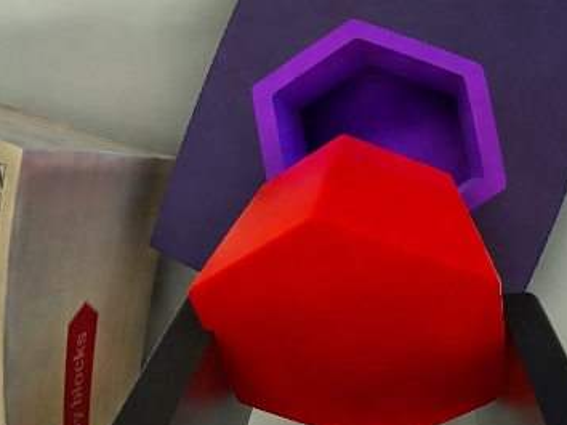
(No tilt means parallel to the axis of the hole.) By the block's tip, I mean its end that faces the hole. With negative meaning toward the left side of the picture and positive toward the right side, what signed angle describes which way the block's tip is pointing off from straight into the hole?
-5°
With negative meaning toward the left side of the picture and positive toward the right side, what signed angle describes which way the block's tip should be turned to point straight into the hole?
+5°
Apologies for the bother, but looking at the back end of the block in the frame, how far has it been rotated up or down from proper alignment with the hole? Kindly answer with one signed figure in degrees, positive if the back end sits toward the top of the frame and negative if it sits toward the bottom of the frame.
-18°
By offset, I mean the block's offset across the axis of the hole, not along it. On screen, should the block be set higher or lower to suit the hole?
higher
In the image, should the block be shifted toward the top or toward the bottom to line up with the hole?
Toward the top
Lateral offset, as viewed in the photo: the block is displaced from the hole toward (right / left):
Left
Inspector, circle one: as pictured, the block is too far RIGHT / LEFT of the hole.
Left
